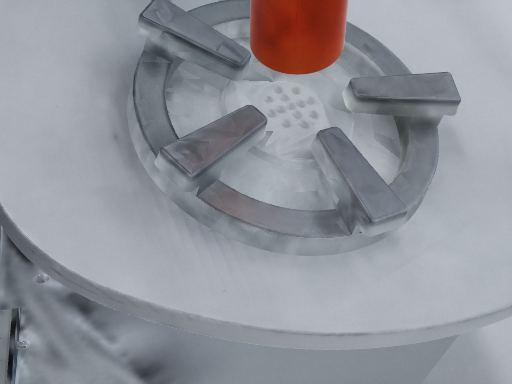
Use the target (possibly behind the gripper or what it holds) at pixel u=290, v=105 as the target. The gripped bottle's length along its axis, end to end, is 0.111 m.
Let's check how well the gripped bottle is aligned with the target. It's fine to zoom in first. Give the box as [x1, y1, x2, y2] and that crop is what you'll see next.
[150, 0, 350, 200]
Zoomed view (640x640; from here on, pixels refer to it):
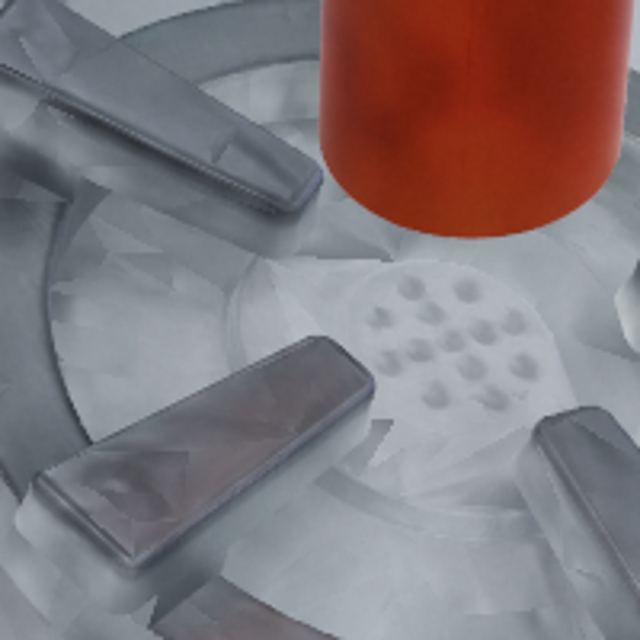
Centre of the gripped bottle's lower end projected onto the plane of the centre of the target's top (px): (390, 361)
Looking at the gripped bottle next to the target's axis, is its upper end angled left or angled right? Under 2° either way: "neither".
Left
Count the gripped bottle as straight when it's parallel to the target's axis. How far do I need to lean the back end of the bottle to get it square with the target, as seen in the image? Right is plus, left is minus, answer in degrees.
14°
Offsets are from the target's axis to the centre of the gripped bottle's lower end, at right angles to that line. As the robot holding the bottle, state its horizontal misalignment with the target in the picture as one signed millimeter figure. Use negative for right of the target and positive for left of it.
+6.2 mm
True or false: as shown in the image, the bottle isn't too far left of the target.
False
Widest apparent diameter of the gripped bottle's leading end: 302 px
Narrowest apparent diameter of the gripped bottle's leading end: 201 px
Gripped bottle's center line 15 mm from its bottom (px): (472, 41)
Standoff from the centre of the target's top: 39.4 mm
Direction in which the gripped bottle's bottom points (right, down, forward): [0.01, 0.65, 0.76]
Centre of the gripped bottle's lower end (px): (469, 140)
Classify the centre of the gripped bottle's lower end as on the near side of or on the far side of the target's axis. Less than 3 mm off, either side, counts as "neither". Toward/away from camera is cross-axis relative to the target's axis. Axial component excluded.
Near side
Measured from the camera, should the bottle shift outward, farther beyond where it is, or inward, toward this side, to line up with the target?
Outward
